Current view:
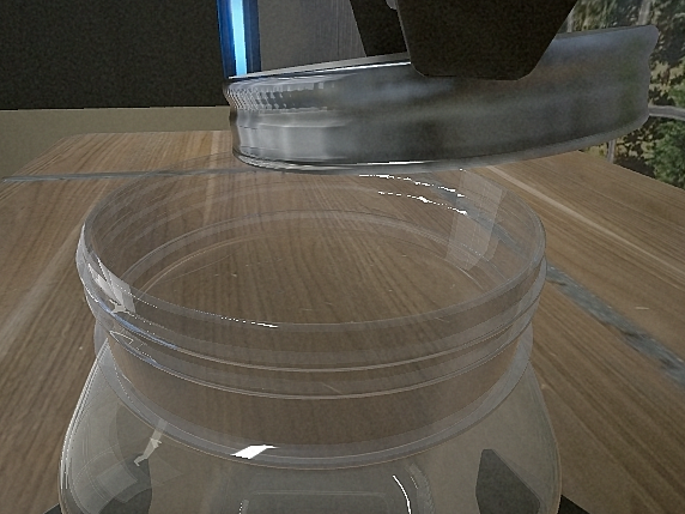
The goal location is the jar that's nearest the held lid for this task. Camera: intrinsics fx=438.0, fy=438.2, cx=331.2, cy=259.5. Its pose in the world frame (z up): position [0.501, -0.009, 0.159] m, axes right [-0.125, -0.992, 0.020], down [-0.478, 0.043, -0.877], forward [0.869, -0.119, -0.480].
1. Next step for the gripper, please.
Tilt the held lid's top 8° right and 3° towards the camera, pivoting on its bottom. Move the held lid 20 mm left and 29 mm towards the camera. Then slide it straight on.
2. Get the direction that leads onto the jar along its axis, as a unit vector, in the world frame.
[0.00, 0.00, -1.00]
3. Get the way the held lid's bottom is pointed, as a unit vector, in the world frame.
[-0.08, -0.13, -0.99]
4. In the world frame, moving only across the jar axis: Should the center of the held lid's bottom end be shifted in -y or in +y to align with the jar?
+y
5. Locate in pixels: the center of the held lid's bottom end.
(420, 125)
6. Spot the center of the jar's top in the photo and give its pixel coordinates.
(317, 198)
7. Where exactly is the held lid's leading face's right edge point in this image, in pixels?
(622, 104)
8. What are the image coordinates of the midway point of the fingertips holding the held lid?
(413, 69)
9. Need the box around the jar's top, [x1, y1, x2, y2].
[81, 144, 546, 324]
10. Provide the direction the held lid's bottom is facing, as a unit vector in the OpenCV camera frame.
[0.12, 0.90, 0.42]
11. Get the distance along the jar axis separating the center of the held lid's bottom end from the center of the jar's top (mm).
8 mm
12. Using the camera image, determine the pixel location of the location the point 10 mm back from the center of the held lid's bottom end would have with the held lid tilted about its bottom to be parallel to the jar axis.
(425, 78)
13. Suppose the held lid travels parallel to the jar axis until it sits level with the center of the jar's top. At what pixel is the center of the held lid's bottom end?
(416, 159)
